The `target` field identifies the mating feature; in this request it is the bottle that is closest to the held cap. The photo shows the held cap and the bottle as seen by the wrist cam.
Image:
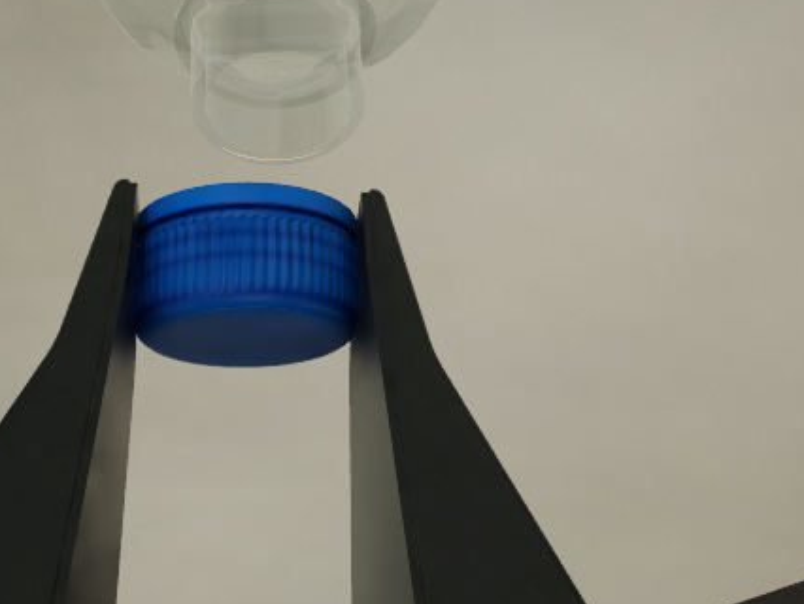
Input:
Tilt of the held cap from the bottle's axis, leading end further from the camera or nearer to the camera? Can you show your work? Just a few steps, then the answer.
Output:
If it were straight, the held cap would be seen about 50° from end-on
It's seen about 68° from end-on
Its back end leans 68 - 50 = 18° further from the camera, so its leading end points nearer to the camera
So: nearer
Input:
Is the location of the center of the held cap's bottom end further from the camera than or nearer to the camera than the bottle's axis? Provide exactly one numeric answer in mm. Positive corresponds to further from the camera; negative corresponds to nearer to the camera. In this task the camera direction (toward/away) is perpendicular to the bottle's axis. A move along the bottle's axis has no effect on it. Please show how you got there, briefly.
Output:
Leading end at [246, 228], bottle at [278, 106]
Gap along the axis ≈ 20.8 mm
Pushed straight on, it lands at [244, 124]
Its miss has a component of 16.5 px further from the camera
Scale that way ≈ 4.65 px/mm
Offset = 16.5 / 4.65 = 3.5 mm
So: 3.5
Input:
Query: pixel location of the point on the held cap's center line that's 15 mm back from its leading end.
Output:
[246, 328]
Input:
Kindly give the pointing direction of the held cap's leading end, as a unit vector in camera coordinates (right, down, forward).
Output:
[-0.03, -0.92, 0.39]
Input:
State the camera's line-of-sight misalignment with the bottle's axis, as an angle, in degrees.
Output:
45 degrees
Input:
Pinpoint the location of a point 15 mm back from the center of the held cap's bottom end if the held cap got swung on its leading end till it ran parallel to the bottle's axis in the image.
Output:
[247, 313]
